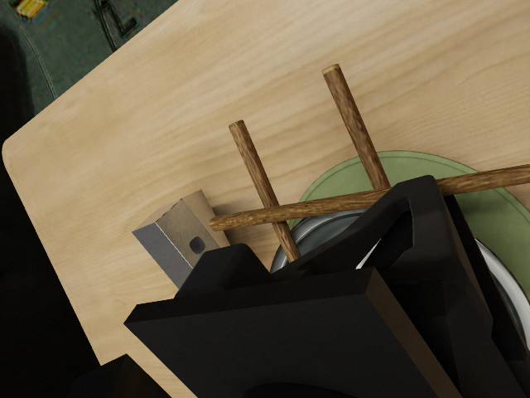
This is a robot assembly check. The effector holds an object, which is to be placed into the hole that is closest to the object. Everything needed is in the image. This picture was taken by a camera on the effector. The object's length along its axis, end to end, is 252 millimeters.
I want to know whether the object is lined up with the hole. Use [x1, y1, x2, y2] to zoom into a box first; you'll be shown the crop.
[140, 170, 250, 280]
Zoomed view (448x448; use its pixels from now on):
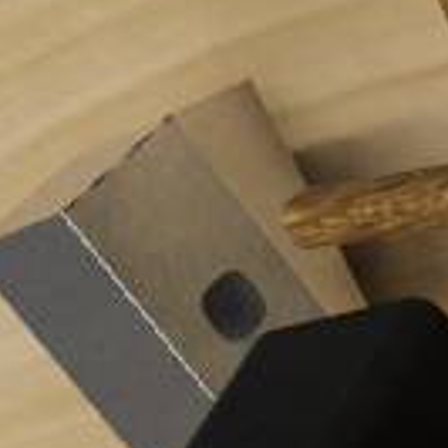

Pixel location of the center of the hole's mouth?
[234, 306]

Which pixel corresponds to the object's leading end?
[303, 219]

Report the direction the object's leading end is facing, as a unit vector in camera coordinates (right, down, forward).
[-0.66, 0.13, 0.74]

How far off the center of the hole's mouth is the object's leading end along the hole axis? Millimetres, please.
25.9 mm

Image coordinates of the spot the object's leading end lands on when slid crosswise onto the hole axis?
[328, 278]

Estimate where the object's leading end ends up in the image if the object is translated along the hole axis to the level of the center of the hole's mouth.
[210, 250]

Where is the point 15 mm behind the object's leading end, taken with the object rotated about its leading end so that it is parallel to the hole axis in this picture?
[363, 199]

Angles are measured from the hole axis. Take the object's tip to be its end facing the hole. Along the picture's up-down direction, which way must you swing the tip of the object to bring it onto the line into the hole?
Downward

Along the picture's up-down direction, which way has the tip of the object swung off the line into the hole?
Upward
